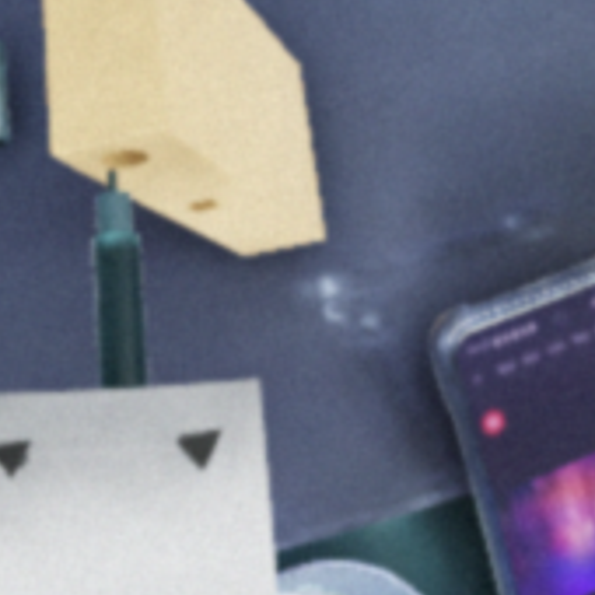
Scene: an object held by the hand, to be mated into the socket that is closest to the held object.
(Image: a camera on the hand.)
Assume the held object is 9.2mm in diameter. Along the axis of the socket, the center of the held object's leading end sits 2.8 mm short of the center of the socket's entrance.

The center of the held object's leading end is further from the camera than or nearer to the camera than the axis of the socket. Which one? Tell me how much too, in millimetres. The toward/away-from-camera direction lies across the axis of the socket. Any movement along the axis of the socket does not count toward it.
3.0 mm nearer
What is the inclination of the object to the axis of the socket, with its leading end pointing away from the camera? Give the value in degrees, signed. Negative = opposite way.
-1
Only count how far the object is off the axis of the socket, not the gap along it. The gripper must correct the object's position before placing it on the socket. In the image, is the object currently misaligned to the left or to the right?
To the left
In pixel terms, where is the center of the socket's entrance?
(124, 159)
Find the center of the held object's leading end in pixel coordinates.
(111, 168)
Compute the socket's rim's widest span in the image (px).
50
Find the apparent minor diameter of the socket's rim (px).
16
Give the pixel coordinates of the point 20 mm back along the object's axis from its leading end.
(117, 267)
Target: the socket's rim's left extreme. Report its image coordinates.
(98, 161)
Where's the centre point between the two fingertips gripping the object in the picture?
(131, 518)
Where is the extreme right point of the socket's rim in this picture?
(149, 157)
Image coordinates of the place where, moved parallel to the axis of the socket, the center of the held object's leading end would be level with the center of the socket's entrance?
(110, 155)
